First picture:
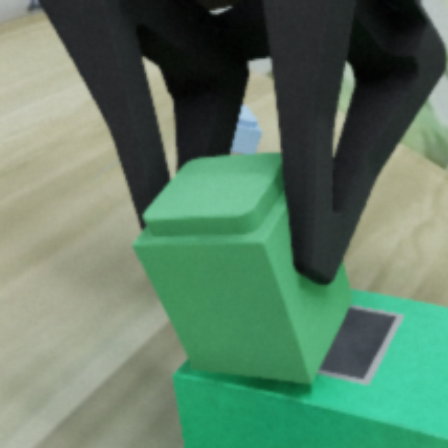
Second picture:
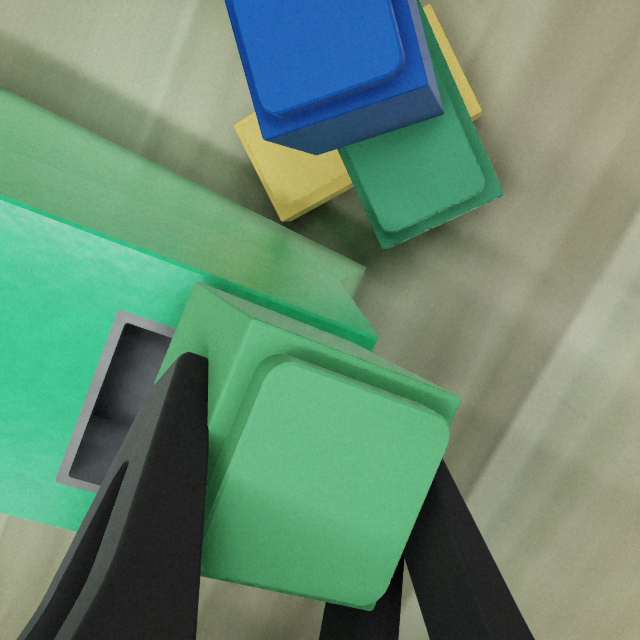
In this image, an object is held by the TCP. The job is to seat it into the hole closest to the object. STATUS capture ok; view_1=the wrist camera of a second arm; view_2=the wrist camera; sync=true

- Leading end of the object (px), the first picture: x=275, y=335
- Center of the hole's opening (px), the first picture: x=320, y=333
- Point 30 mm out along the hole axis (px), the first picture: x=312, y=224
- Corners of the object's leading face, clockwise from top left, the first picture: x=243, y=292, x=354, y=300, x=312, y=387, x=193, y=372
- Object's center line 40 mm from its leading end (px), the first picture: x=220, y=195
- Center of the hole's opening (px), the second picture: x=181, y=428
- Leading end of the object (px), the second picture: x=243, y=393
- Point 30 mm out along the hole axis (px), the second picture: x=173, y=525
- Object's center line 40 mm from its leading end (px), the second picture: x=322, y=482
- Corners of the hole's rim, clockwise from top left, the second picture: x=125, y=322, x=295, y=380, x=231, y=521, x=67, y=476
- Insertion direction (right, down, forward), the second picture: [-0.16, -0.32, 0.94]
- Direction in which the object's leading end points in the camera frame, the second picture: [-0.35, -0.17, 0.92]
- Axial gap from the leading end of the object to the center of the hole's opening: 0.50 cm
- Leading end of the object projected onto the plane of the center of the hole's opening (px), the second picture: x=242, y=382
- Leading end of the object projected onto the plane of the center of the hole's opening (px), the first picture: x=276, y=352
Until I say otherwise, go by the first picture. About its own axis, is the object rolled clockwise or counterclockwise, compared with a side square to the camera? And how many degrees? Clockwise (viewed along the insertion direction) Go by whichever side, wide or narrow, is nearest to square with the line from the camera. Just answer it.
Clockwise, 34.4 degrees
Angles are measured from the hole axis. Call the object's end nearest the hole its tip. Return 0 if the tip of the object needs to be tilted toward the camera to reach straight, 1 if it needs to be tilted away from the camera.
0
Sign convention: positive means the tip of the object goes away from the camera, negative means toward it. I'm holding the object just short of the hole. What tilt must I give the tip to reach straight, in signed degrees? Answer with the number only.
-8.4
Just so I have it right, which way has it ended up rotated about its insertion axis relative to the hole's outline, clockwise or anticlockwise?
Clockwise
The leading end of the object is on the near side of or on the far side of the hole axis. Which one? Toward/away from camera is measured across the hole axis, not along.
Near side
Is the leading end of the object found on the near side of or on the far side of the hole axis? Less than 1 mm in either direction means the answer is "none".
Near side
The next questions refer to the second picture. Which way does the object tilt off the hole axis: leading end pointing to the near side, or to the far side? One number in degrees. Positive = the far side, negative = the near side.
8.6
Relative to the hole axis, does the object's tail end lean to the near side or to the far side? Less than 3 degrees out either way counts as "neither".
Near side
